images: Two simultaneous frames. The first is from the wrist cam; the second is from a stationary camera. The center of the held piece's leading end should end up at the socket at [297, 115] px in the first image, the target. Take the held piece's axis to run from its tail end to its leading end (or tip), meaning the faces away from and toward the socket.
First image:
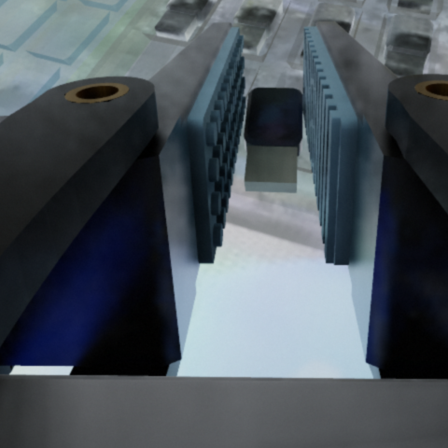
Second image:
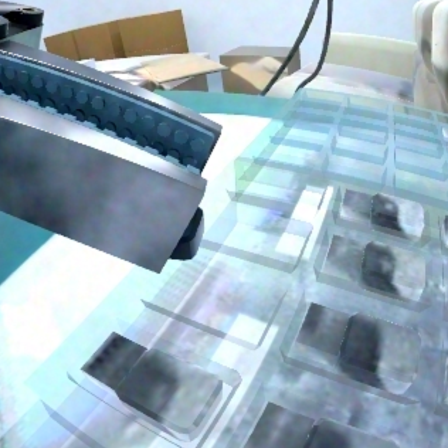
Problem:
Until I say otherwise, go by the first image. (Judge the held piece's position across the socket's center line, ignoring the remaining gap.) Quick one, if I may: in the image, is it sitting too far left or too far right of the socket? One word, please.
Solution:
left
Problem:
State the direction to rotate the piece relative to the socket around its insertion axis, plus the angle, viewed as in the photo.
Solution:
clockwise, 15°
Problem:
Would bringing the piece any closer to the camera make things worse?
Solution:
Yes
